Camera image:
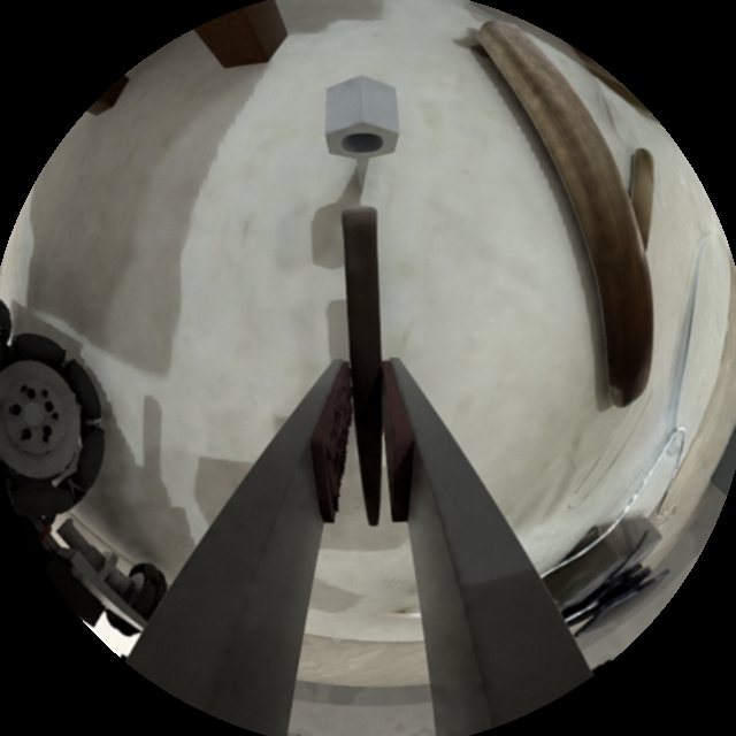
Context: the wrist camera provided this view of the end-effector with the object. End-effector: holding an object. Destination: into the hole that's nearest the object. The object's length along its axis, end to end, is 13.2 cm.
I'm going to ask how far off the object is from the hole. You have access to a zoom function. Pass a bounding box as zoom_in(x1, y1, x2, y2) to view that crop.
zoom_in(240, 60, 560, 380)
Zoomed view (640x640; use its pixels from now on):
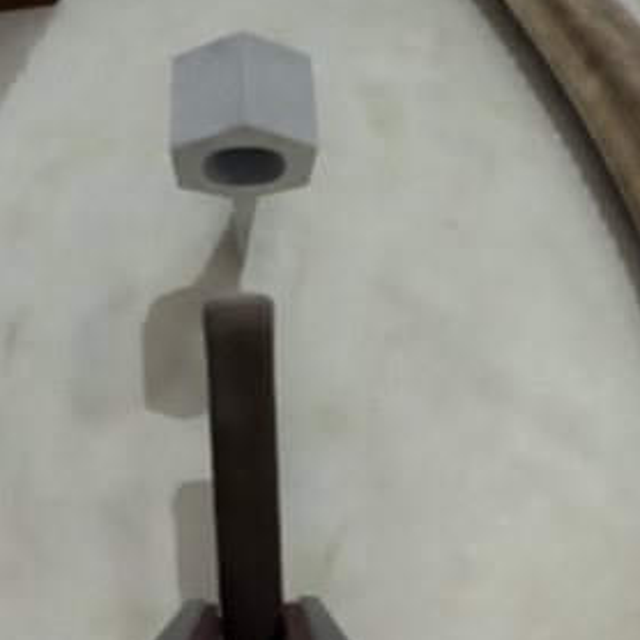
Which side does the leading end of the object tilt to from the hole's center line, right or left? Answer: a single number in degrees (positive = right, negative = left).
-0.8
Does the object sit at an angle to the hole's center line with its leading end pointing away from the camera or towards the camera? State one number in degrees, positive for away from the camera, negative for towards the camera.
-1.1
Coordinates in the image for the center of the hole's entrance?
[244, 167]
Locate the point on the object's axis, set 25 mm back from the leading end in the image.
[244, 452]
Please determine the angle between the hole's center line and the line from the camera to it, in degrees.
57.8
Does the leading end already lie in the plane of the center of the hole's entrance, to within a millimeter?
no
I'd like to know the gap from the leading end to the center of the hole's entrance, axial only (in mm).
25.2
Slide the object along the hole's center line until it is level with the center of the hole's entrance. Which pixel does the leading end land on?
[234, 167]
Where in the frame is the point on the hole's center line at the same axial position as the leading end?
[248, 298]
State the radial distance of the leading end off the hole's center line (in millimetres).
1.6
